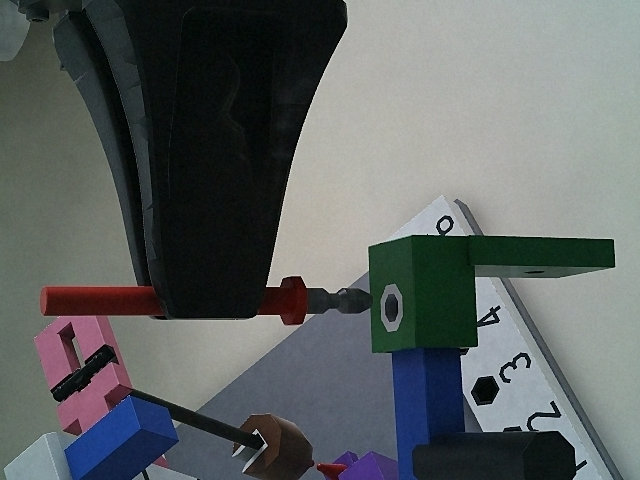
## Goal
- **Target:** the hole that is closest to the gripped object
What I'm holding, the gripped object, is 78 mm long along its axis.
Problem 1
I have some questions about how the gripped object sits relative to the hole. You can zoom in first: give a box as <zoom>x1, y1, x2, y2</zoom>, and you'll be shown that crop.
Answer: <zoom>260, 220, 450, 410</zoom>
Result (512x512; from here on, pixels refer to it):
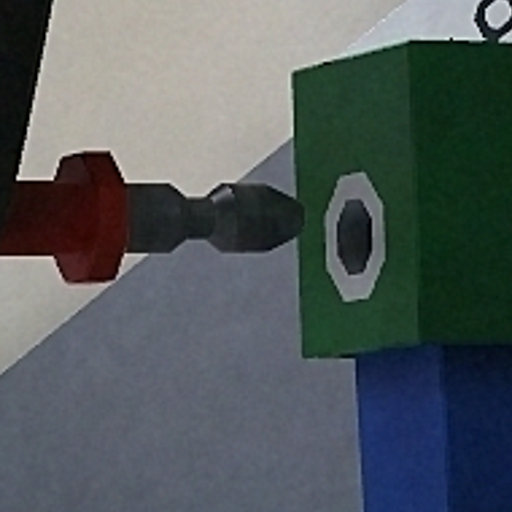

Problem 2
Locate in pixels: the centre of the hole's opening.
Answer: (355, 236)

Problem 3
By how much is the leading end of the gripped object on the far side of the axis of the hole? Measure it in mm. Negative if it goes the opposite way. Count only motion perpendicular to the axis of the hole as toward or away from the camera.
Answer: +0.4

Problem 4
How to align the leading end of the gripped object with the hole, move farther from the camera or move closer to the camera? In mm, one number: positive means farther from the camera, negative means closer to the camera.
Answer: -0.4

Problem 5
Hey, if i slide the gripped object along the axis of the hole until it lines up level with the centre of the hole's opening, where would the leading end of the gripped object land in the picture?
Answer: (353, 218)

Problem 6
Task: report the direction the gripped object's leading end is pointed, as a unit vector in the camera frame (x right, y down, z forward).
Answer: [0.91, 0.02, 0.41]

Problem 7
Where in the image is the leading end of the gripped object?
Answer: (300, 218)

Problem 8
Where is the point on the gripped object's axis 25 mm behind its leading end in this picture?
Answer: (33, 218)
